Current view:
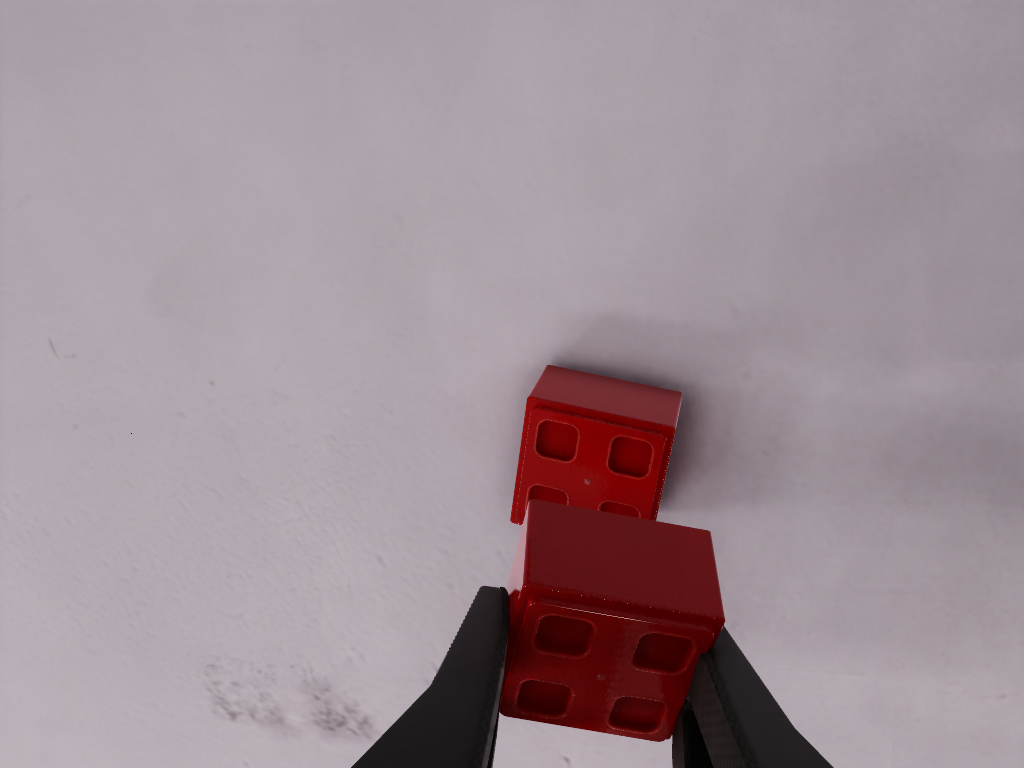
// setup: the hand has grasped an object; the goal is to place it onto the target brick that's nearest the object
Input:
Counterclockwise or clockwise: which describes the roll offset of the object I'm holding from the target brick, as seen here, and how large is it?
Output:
Clockwise, 5°.
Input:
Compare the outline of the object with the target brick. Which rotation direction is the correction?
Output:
Counterclockwise
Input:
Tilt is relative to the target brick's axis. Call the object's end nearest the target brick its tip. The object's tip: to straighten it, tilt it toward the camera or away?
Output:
Away, by 10°.
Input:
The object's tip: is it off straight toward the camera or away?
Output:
Toward, by 10°.
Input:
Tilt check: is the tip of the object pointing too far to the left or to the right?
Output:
left
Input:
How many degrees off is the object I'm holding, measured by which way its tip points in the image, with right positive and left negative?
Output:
-12°
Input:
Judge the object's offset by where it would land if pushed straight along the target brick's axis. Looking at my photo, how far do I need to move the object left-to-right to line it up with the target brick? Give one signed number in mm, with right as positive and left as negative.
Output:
-8 mm
